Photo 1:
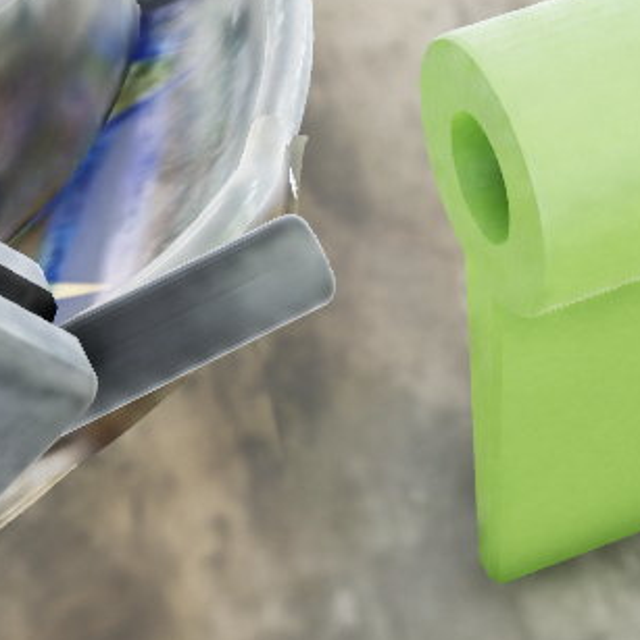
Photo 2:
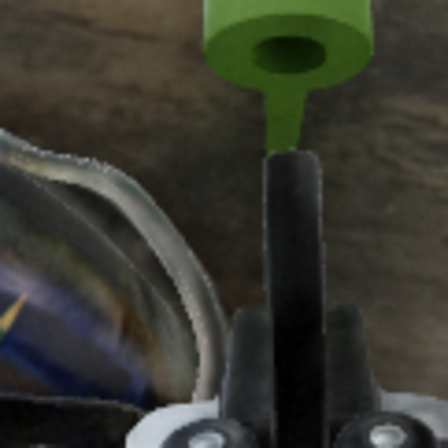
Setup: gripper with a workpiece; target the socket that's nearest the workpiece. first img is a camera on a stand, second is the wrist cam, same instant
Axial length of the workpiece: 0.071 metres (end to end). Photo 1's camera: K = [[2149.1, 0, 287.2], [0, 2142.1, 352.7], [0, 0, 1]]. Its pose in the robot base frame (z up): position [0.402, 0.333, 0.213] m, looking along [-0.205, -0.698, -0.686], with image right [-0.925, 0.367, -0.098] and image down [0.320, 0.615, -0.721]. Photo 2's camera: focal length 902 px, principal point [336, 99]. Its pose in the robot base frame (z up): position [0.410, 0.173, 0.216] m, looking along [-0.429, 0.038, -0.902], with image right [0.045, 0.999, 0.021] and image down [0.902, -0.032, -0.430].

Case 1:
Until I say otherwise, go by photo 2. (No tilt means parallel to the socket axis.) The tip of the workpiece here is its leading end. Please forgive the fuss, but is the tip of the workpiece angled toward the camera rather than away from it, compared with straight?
Yes

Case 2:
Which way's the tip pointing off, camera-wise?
Toward the camera.

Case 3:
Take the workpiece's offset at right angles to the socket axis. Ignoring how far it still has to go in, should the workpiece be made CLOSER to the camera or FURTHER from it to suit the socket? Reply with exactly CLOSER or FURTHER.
CLOSER
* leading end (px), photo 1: [320, 252]
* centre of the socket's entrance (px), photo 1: [479, 178]
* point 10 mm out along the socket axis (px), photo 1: [393, 207]
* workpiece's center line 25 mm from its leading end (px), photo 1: [106, 357]
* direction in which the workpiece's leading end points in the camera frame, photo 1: [0.89, -0.45, 0.08]
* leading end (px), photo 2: [291, 153]
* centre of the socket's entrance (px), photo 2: [288, 55]
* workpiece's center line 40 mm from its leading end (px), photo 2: [297, 386]
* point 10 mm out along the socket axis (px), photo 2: [289, 104]
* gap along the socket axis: 18.6 mm
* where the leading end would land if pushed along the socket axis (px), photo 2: [288, 62]
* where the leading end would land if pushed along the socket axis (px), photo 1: [480, 198]
